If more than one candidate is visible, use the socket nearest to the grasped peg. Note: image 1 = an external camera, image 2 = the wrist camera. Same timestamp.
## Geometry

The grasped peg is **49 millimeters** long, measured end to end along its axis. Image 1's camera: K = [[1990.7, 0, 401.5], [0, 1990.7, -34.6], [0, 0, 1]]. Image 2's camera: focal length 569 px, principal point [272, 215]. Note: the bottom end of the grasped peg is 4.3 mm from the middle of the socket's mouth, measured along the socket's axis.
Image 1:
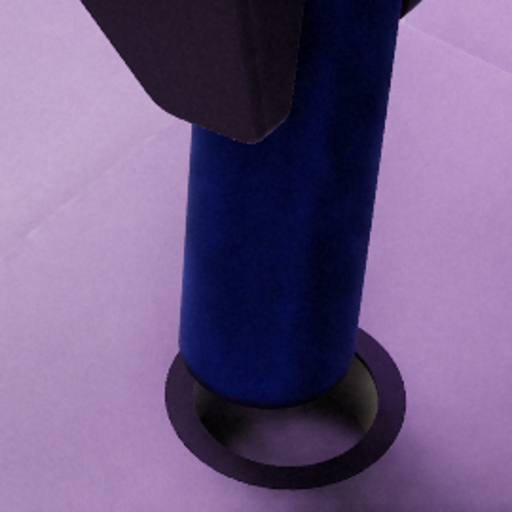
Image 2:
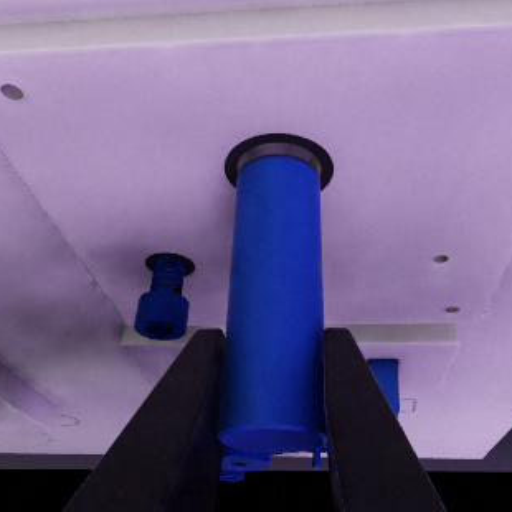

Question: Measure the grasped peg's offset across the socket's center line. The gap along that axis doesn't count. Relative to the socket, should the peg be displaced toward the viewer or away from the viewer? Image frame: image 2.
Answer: Away from the viewer
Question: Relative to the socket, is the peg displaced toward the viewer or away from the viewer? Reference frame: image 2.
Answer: Toward the viewer
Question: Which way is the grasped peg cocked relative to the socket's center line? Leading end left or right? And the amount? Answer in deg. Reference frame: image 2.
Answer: 0 degrees
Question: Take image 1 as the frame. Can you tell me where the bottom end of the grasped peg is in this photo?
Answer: [266, 345]
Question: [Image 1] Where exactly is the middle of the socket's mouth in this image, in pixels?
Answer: [286, 393]
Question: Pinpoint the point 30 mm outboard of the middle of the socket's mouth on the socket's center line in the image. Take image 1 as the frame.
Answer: [309, 147]
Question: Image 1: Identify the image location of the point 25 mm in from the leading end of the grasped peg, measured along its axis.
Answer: [286, 139]
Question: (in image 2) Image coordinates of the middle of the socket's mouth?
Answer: [278, 170]
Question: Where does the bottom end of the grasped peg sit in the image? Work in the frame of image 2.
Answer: [278, 178]
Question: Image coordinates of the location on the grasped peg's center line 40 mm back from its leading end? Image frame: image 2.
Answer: [273, 380]
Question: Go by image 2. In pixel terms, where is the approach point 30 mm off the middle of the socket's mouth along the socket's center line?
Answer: [274, 304]
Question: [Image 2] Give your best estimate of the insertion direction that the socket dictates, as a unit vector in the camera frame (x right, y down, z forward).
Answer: [0.03, -0.82, 0.57]
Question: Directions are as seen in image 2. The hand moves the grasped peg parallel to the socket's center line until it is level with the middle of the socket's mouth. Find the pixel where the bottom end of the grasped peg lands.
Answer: [279, 162]
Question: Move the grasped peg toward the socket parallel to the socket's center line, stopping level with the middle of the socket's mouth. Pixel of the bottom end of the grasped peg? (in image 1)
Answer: [263, 377]
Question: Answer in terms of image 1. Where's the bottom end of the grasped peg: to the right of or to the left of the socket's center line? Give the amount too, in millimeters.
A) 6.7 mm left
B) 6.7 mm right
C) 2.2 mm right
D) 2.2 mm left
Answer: D
